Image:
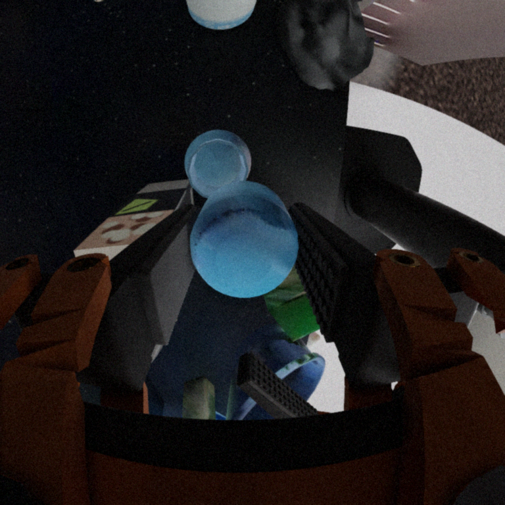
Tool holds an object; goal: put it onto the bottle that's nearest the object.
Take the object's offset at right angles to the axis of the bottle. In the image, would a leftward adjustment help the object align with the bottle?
Yes
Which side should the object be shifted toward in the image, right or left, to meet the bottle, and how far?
Left, 11 mm
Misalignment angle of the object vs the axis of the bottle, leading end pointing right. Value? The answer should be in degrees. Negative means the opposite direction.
5
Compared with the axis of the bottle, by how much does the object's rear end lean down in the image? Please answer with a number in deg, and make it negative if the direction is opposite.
0
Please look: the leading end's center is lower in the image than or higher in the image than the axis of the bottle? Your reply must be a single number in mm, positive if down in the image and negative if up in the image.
19
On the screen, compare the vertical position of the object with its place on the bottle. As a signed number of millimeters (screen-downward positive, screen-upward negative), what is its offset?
+19 mm
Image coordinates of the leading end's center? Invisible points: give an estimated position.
(244, 224)
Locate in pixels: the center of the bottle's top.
(217, 170)
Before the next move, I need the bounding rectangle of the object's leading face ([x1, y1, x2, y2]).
[199, 180, 288, 264]
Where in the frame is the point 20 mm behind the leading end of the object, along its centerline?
(244, 243)
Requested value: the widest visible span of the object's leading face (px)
88
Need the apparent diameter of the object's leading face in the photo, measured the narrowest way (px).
83
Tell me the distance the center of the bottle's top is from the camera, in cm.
13.8 cm
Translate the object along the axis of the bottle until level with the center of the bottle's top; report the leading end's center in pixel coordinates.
(238, 204)
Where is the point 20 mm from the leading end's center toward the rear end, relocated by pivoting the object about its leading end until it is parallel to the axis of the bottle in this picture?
(249, 244)
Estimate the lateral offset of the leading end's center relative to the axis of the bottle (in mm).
22
